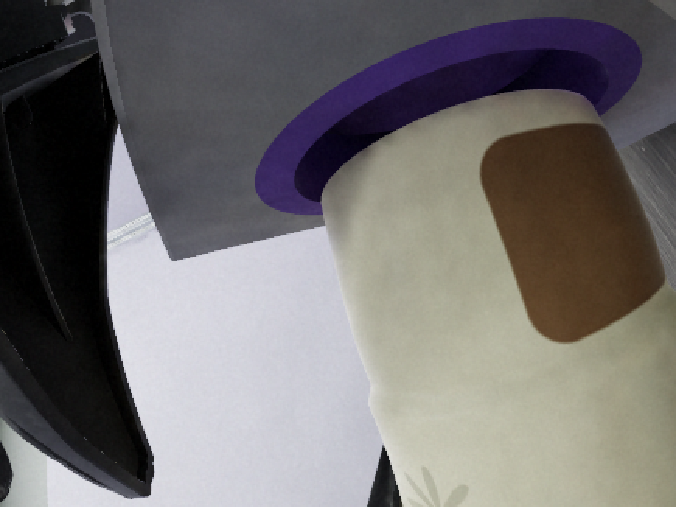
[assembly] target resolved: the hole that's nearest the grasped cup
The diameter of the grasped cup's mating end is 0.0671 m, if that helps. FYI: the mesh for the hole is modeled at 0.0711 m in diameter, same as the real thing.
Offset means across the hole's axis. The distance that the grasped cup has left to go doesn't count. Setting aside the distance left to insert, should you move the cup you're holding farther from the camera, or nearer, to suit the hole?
Nearer

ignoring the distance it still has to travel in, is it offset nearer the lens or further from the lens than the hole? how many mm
further from the lens, 4.3 mm
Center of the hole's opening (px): [457, 144]
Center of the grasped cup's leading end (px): [459, 153]
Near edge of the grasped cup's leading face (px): [438, 101]
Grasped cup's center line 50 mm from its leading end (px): [527, 364]
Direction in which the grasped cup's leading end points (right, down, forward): [-0.31, -0.95, 0.09]
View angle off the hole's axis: 73 degrees

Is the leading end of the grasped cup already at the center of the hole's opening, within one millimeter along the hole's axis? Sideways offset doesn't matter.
Yes
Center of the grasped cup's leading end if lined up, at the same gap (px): [458, 148]
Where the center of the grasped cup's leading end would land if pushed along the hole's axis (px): [457, 149]
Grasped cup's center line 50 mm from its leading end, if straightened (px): [530, 362]
